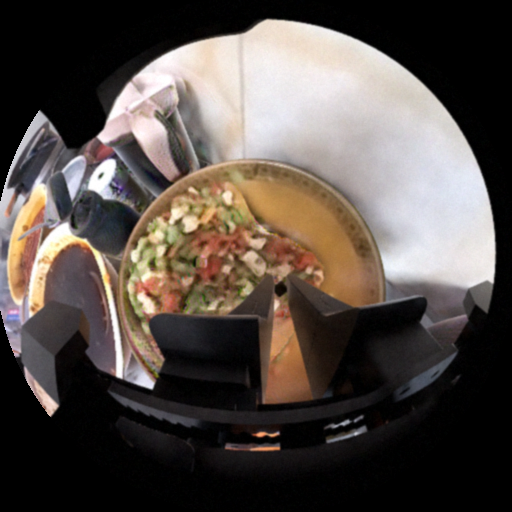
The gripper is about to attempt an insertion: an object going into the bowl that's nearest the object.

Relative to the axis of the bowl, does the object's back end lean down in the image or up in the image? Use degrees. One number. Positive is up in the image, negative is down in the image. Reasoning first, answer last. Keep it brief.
Leading end at (279, 289)
10 mm back along its center line: (281, 288)
If it were straight, that would be at (281, 289)
The difference has a component of 1.8 px up in the image
At about 1.7 px/mm, that's 1.8 / 1.7 = 1.1 mm
Its back end leans asin(1.1 / 10) = 6° that way, so its leading end points down in the image
So: 6
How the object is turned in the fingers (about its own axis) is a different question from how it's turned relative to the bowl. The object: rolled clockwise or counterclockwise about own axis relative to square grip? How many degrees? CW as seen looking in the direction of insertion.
Counterclockwise, 34°
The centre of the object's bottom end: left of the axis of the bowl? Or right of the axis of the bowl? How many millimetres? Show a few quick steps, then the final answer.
Leading end at (279, 289), bowl at (248, 290)
Gap along the axis ≈ 1.3 mm
Pushed straight in, it lands at (278, 289)
Its miss has a component of 31.0 px right
Scale that way ≈ 1.55 px/mm
Offset = 31.0 / 1.55 = 20.0 mm
So: Right, 20.0 mm
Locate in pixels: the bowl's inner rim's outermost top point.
(249, 160)
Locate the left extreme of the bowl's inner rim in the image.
(120, 283)
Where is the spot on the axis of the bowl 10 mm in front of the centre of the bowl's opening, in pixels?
(247, 290)
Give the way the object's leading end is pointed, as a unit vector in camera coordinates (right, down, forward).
[-0.02, 0.29, 0.96]
